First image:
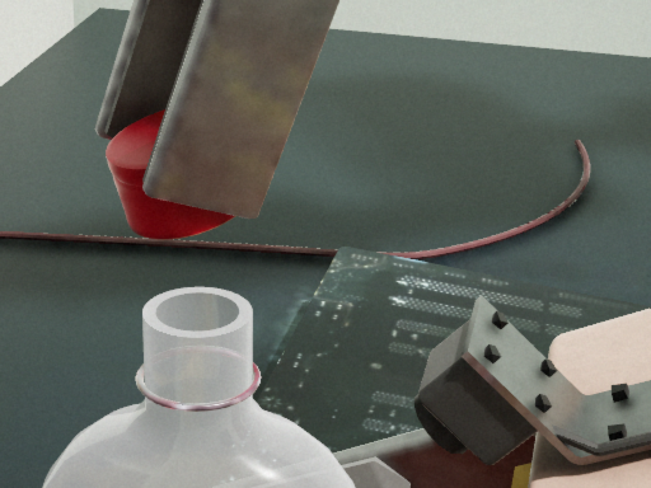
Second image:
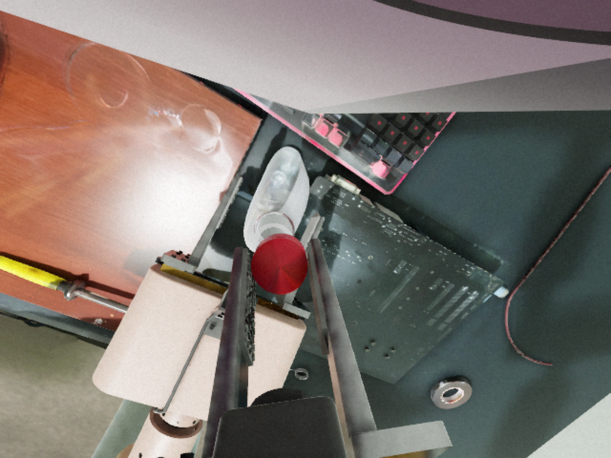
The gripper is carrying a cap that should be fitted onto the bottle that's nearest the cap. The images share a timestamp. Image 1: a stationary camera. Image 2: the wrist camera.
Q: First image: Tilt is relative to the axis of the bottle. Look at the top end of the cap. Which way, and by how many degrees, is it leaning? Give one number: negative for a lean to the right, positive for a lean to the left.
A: +16°
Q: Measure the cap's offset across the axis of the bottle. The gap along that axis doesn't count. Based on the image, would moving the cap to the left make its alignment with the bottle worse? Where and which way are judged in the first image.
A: Yes
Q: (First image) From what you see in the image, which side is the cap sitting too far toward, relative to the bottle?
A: The left
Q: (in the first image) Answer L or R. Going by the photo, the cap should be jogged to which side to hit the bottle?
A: R
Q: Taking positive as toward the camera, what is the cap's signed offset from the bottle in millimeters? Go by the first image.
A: -4.8 mm
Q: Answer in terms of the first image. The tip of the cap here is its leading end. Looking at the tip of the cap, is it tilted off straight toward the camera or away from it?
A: Away
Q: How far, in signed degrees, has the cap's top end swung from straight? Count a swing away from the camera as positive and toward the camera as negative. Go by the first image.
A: -4°
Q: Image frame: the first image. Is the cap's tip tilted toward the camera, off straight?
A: No.
